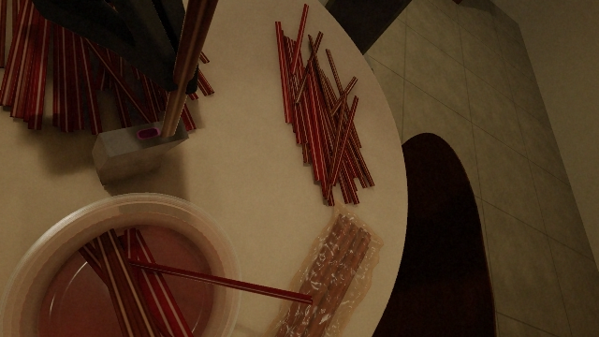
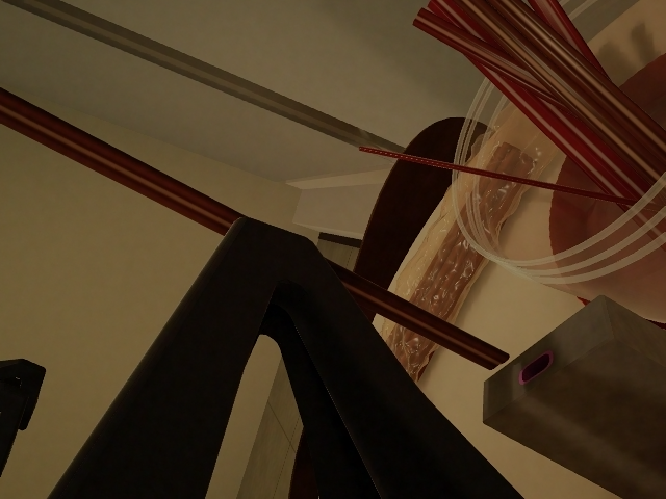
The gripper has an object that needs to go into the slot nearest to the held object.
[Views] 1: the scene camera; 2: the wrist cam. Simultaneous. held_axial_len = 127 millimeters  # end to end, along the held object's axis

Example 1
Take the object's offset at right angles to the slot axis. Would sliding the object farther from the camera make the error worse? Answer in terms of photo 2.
Yes
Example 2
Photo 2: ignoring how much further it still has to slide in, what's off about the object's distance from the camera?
it's too far
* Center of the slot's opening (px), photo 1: (148, 133)
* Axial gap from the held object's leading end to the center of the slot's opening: 3.7 mm
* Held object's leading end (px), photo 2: (498, 362)
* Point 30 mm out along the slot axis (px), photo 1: (165, 116)
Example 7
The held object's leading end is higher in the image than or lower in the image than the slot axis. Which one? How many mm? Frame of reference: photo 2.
Lower, 2.6 mm
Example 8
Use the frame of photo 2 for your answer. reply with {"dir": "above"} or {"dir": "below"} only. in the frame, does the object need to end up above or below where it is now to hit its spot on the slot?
{"dir": "above"}
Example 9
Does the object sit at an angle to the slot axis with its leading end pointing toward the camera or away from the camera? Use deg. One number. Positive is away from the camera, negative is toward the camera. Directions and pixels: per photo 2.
11.0
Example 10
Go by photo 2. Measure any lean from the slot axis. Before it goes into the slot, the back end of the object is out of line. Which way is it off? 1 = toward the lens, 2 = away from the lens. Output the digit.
1
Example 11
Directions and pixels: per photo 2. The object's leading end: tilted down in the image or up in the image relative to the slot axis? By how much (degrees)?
Up, 1.2°
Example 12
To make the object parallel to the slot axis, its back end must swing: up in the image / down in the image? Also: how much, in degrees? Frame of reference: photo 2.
Up, 1.2°
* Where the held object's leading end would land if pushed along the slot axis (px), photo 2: (513, 370)
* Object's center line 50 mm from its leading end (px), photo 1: (181, 82)
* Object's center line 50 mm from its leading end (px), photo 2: (288, 254)
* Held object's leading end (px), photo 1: (167, 135)
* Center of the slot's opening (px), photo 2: (535, 367)
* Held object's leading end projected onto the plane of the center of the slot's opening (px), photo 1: (165, 136)
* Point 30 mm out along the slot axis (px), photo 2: (403, 294)
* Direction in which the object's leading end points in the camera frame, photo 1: [-0.47, 0.22, 0.85]
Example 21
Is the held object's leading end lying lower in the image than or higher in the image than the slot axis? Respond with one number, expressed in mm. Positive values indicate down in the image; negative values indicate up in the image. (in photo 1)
0.5
